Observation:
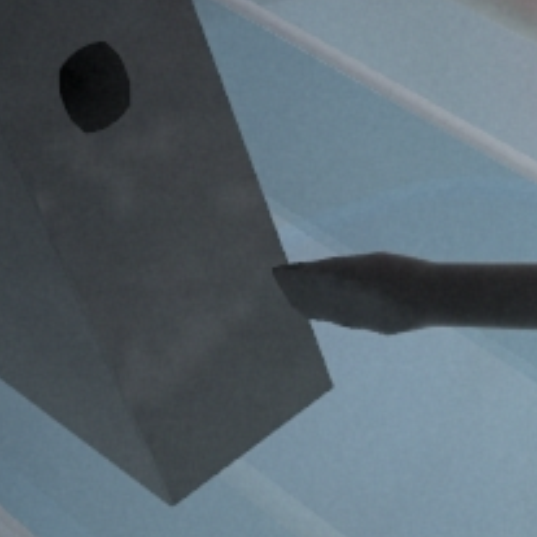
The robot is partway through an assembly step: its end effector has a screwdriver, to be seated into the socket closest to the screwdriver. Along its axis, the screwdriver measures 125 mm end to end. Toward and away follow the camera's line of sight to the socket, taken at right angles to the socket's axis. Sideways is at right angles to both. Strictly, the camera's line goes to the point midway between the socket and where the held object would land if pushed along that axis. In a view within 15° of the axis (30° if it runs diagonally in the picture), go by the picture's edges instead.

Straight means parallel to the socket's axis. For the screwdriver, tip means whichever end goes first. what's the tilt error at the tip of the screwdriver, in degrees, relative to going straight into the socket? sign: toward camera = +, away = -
-12°

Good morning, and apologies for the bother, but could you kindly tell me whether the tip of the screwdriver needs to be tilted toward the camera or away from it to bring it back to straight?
Toward

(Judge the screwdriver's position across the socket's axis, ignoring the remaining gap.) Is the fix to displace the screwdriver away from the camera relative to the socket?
No

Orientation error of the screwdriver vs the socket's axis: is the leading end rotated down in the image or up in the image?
down

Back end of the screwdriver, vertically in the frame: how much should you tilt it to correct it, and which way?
18°, down

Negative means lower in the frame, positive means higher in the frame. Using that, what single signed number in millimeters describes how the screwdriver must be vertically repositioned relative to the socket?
+5.2 mm

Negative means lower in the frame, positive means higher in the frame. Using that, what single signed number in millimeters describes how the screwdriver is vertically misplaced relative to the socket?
-5.2 mm

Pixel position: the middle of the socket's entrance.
(95, 87)

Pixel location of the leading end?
(286, 291)

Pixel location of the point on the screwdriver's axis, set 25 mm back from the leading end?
(525, 296)

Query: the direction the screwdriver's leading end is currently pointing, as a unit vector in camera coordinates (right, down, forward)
[-0.74, -0.04, 0.67]

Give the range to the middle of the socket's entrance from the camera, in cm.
18.4 cm

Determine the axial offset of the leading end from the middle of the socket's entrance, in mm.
19.7 mm

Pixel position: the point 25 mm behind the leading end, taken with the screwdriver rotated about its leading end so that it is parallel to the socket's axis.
(520, 439)

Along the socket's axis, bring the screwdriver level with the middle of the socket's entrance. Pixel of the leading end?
(128, 191)
